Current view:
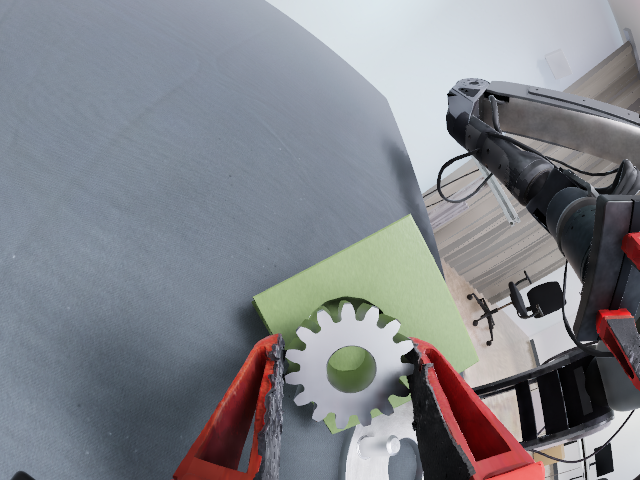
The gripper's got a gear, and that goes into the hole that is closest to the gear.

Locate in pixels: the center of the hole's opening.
x=347, y=341

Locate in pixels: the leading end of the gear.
x=346, y=353

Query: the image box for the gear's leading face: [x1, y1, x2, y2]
[292, 300, 398, 402]

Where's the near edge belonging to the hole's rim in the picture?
x=346, y=296

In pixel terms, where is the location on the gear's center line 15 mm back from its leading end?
x=348, y=362

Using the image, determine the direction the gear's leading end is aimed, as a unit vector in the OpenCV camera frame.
[0.02, 0.18, 0.98]

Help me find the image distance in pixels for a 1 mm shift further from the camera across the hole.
2.0

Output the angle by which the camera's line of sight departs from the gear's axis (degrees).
13 degrees

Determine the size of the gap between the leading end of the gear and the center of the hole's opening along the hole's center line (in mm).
24.8 mm

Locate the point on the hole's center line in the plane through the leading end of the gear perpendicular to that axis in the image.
x=347, y=358

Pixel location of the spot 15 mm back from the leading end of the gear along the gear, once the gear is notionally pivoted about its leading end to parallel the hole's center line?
x=346, y=367

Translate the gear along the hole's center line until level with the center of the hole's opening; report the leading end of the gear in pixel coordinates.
x=346, y=336

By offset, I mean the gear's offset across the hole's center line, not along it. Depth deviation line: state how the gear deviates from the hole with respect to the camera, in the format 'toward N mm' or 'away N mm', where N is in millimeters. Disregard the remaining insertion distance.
toward 2.3 mm

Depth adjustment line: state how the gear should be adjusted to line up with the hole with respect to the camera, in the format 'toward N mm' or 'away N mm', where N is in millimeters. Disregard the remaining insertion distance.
away 2.3 mm

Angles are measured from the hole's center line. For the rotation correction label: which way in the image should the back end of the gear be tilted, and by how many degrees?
Left, 4°

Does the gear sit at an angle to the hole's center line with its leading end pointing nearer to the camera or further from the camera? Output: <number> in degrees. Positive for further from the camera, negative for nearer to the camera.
7

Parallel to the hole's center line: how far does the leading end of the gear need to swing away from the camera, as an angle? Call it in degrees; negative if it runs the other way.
-7

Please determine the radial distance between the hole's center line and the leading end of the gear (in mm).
2.4 mm
